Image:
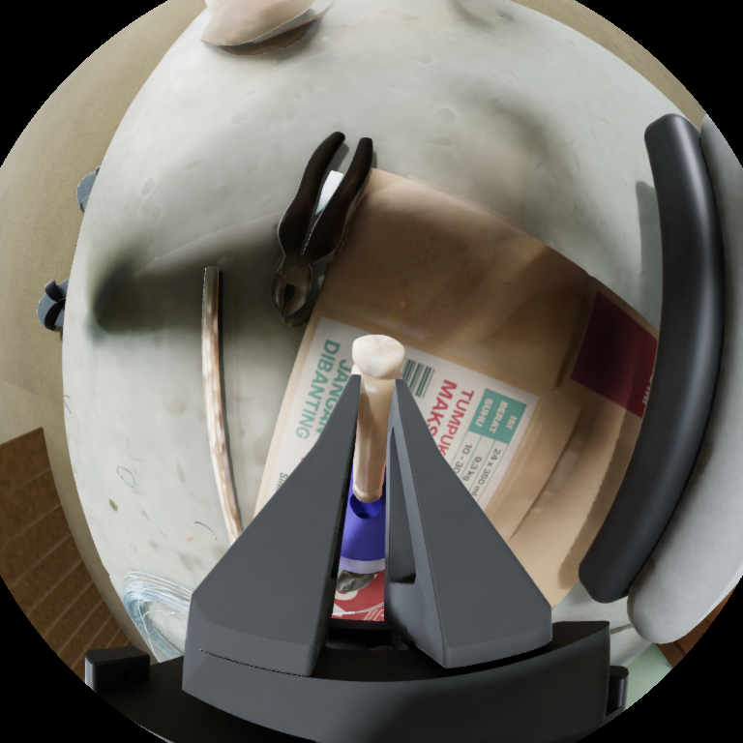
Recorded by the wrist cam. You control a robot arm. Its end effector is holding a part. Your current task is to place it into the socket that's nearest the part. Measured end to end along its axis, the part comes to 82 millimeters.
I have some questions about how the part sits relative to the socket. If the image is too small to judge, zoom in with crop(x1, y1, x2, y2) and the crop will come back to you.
crop(290, 390, 440, 540)
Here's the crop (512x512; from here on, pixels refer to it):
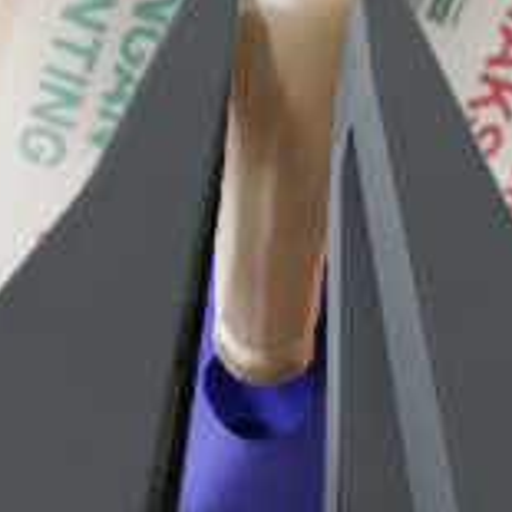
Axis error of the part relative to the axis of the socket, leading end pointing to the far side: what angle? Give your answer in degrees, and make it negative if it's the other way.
-9
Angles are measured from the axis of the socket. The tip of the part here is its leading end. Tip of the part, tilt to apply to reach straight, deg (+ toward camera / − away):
-9°
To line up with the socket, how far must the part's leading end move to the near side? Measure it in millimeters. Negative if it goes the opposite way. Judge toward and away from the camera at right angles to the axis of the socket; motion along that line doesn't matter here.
5
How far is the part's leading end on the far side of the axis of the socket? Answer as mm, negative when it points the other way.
5
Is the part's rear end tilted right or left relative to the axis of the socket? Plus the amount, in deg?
Right, 1°
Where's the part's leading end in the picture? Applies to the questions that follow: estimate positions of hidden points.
(262, 344)
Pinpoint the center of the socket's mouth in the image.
(257, 388)
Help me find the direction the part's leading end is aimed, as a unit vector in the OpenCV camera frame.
[-0.05, 0.82, 0.57]
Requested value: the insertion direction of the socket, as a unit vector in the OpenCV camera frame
[-0.04, 0.72, 0.69]
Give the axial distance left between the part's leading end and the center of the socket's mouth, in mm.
5 mm
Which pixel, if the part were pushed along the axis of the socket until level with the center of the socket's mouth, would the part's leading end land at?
(261, 357)
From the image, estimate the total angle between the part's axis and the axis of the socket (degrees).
9°
